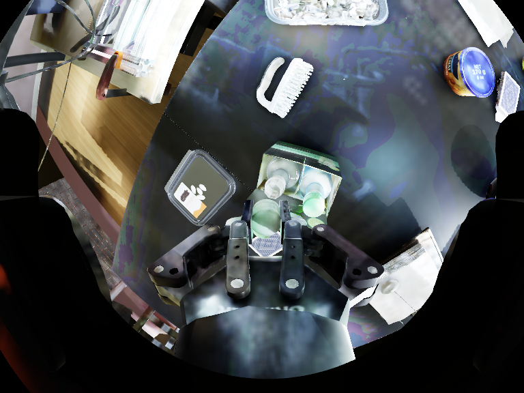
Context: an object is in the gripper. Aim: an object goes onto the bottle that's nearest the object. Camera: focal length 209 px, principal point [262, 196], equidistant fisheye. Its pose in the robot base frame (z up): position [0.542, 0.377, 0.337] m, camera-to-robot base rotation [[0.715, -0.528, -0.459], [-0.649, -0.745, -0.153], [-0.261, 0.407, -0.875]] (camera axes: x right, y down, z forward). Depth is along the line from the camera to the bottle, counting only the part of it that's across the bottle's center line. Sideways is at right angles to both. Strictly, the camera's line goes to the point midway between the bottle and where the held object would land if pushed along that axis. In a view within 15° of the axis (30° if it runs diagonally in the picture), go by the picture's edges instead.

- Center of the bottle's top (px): [272, 190]
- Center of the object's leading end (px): [266, 211]
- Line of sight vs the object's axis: 27.7 degrees
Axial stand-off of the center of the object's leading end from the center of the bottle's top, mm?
Can't tell exactly at this size: roughly 40 to 65 mm. A closer look would help.
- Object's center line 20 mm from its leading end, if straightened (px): [260, 223]
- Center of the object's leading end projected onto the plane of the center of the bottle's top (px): [278, 187]
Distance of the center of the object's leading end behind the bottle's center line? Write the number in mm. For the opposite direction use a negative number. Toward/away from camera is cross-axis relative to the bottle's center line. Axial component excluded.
-7.2
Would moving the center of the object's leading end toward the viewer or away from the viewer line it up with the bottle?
Away
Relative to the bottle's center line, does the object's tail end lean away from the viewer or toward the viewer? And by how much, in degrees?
Toward, 7.2 degrees
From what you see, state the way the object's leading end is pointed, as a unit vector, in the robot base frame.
[-0.19, 0.14, -0.97]
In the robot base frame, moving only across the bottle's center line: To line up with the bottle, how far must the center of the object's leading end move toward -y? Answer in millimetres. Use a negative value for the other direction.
-1.0
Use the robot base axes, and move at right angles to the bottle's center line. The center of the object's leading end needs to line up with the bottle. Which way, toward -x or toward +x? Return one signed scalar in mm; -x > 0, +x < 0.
8.3
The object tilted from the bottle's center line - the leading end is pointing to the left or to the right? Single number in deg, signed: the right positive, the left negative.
-11.9
